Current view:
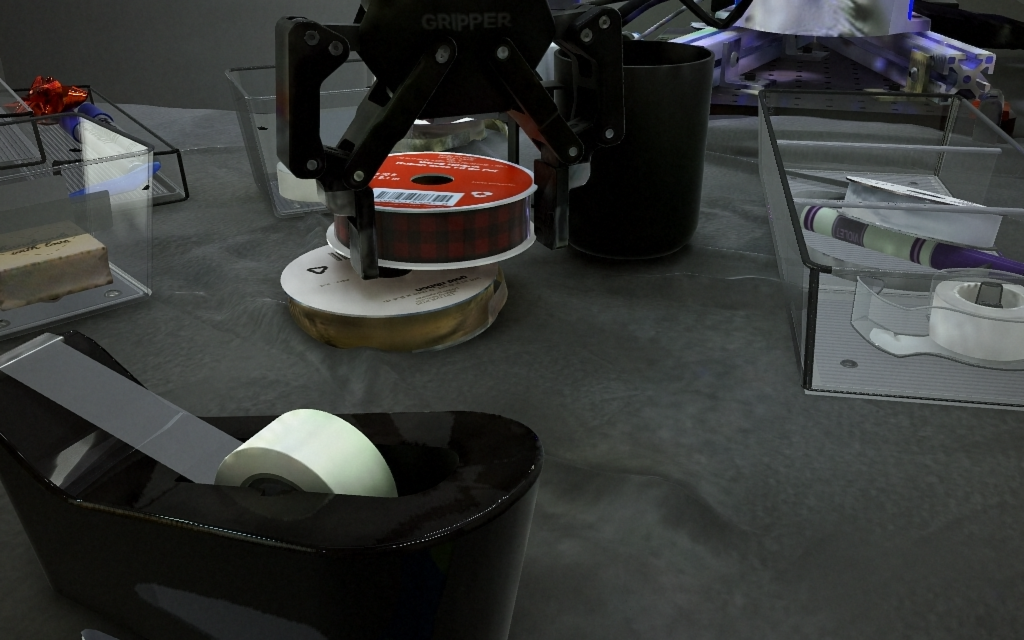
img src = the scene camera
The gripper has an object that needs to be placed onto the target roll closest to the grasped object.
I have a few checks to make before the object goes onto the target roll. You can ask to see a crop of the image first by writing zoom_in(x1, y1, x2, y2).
zoom_in(250, 30, 590, 370)
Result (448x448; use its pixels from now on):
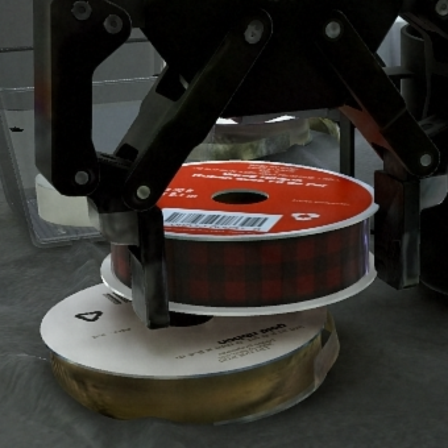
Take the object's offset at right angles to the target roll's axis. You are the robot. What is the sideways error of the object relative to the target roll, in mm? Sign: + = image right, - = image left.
+7.3 mm
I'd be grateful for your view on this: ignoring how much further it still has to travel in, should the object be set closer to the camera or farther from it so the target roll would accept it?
closer
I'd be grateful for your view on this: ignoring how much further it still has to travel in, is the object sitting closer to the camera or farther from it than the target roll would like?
farther
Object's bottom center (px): [241, 266]
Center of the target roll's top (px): [222, 305]
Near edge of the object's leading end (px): [244, 316]
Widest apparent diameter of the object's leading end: 277 px
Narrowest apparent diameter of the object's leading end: 90 px
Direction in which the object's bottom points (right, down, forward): [-0.01, 0.91, 0.41]
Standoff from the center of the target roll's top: 11.0 mm
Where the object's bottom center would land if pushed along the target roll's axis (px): [242, 295]
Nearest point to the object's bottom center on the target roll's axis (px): [221, 276]
